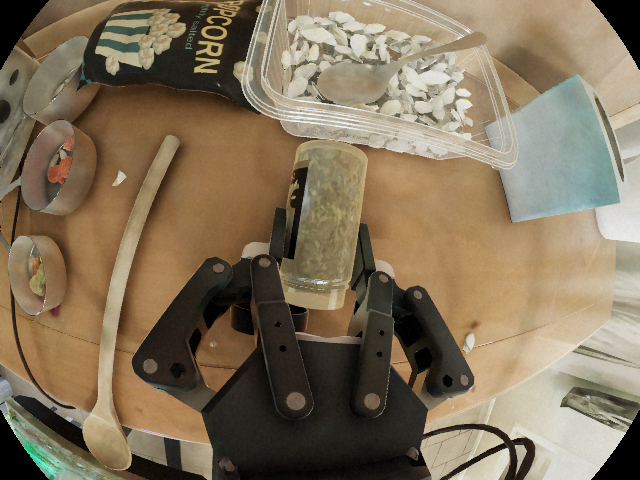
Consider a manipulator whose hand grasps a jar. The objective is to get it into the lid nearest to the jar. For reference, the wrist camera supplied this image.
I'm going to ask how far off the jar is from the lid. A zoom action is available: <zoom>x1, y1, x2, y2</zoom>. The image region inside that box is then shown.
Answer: <zoom>170, 110, 420, 360</zoom>
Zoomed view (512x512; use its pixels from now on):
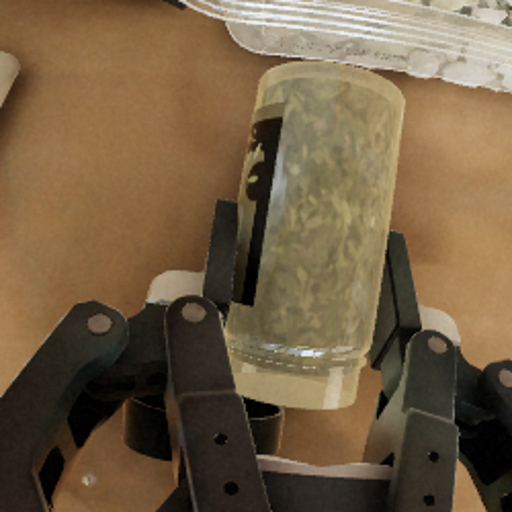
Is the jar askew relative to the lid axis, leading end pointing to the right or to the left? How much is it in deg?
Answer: Left, 1 deg
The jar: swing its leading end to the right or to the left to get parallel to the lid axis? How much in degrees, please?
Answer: Right, 1 deg
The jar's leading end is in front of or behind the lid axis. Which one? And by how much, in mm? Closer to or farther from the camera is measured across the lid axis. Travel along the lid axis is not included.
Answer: Hard to tell from this view: probably between 7.0 mm in front and 5.0 mm behind. I'd look again from closer, or from another side.
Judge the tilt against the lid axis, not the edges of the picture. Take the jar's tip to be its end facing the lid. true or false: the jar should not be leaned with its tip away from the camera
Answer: true
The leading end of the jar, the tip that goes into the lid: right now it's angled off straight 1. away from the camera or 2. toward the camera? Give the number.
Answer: 1
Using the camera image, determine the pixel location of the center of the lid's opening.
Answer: (204, 400)
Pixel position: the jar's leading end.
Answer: (287, 389)
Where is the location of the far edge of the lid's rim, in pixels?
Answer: (211, 388)
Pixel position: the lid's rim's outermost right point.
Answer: (280, 409)
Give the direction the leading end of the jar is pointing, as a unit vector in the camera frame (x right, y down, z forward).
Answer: [-0.15, 0.99, -0.02]
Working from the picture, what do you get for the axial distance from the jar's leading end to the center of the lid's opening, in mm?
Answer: 5.9 mm
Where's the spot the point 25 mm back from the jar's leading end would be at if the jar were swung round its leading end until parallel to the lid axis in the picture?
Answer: (298, 300)
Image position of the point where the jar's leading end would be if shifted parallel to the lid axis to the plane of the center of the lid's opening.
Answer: (285, 409)
